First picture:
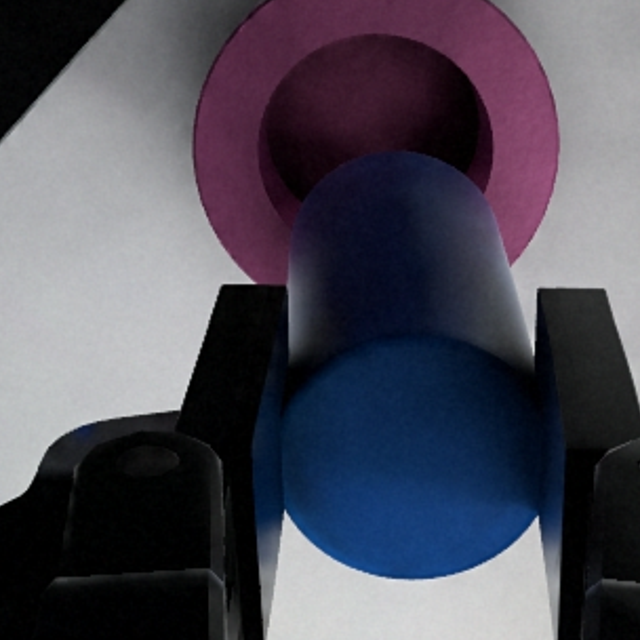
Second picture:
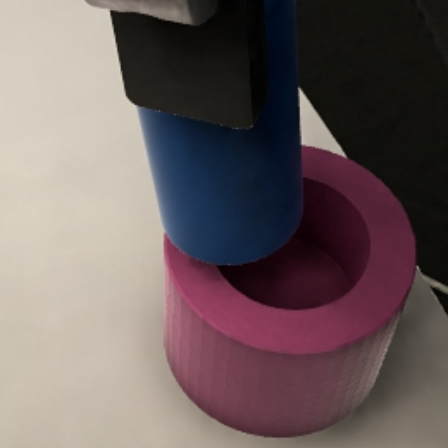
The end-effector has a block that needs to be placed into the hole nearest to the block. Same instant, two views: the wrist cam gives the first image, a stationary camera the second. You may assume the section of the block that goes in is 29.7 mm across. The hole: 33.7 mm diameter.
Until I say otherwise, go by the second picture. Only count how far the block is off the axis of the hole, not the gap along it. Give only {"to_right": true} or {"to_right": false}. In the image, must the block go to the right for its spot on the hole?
{"to_right": true}
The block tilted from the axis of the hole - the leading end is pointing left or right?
Right
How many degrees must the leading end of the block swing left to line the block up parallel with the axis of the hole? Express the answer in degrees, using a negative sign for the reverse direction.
+8
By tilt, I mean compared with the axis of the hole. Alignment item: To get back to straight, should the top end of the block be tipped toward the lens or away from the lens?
The top end should be tipped 2° toward the lens.
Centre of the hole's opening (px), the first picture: (375, 151)
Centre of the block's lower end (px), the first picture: (394, 247)
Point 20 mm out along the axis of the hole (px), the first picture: (378, 177)
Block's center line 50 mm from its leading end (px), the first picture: (405, 414)
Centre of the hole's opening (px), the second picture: (289, 239)
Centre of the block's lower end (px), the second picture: (231, 209)
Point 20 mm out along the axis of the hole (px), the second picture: (300, 182)
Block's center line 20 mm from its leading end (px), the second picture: (224, 144)
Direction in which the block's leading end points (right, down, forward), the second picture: [0.15, 0.63, 0.77]
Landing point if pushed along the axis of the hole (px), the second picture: (229, 229)
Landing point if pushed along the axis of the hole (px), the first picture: (393, 236)
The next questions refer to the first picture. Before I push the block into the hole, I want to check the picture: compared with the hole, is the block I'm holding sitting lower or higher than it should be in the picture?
lower
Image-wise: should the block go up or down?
Up
